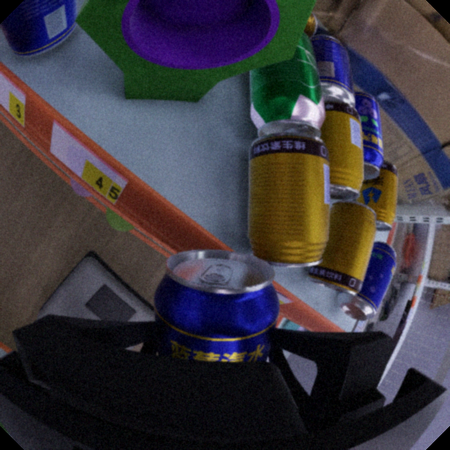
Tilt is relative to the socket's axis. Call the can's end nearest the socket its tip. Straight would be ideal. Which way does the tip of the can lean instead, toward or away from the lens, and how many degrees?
Toward the lens, 3°
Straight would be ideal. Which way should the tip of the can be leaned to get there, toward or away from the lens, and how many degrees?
Away from the lens, 3°
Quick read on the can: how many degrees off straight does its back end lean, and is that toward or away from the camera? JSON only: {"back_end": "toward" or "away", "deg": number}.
{"back_end": "away", "deg": 3}
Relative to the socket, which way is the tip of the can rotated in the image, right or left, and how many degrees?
Right, 10 degrees
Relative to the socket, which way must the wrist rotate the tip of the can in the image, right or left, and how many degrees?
Left, 10 degrees
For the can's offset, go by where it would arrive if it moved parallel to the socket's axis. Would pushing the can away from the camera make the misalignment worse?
Yes
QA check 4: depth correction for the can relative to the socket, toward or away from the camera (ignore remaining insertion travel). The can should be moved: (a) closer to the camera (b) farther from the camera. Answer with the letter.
a
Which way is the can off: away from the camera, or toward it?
away
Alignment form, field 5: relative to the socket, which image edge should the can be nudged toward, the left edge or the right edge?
Left edge
